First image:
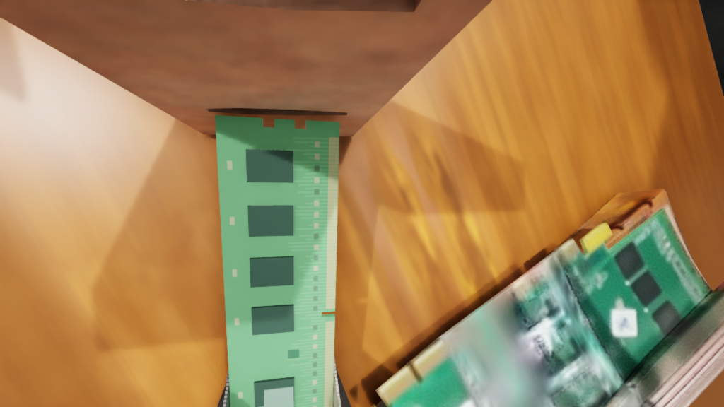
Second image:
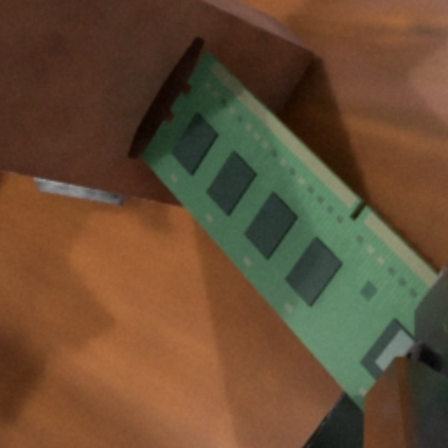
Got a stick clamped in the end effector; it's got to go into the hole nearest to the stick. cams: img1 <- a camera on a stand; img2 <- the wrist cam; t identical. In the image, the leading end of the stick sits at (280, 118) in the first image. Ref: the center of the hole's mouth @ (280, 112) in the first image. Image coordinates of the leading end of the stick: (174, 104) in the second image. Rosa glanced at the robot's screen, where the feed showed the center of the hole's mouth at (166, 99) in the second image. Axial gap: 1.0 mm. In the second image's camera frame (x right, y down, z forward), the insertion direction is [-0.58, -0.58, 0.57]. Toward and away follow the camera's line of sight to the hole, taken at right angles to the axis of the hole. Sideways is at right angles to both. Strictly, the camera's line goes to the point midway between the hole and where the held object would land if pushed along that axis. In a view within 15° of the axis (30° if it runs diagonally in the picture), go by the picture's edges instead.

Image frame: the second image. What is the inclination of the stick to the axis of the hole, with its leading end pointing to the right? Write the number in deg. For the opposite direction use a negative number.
-2
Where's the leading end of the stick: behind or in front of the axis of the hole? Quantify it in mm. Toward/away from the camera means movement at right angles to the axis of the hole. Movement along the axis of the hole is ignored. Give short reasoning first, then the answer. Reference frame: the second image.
The second image: leading end at (174, 104), hole at (166, 99)
The first image: leading end at (280, 118), hole at (280, 112)
Let g be the gap along the axis, d the offset away from the second image's camera, and s the offset to the right in the second image
s ≈ 0.7 mm
In the second image it looks 2.0 mm out along the axis: 0.65 g + 0.76 d = 2.0
In the first image it looks 1.4 mm out along the axis: 0.97 g + 0.22 d + 0.09 s = 1.4
Solving: g = 1.0 mm, d = 1.8 mm
=> Behind, 1.8 mm
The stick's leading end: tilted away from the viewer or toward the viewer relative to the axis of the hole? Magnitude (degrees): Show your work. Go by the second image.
If it were straight, the stick would be seen about 41° from end-on
It's seen about 50° from end-on
Its tail end leans 50 - 41 = 9° away from the viewer, so its leading end points toward the viewer
=> Toward, 9 deg
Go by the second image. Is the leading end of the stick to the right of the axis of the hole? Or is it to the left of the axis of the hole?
Right
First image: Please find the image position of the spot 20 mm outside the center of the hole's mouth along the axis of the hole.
(283, 194)
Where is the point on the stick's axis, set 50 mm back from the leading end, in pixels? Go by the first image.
(280, 301)
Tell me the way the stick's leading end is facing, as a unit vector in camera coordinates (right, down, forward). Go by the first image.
[0.05, -0.98, -0.19]
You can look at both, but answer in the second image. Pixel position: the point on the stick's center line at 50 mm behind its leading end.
(305, 248)
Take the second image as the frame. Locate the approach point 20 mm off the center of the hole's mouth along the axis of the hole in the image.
(206, 147)
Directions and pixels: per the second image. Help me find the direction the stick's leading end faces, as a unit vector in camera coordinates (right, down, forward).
[-0.64, -0.63, 0.44]
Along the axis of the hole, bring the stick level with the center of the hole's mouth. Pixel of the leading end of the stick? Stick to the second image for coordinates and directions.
(172, 102)
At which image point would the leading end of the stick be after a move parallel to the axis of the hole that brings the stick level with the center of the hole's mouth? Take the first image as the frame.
(280, 114)
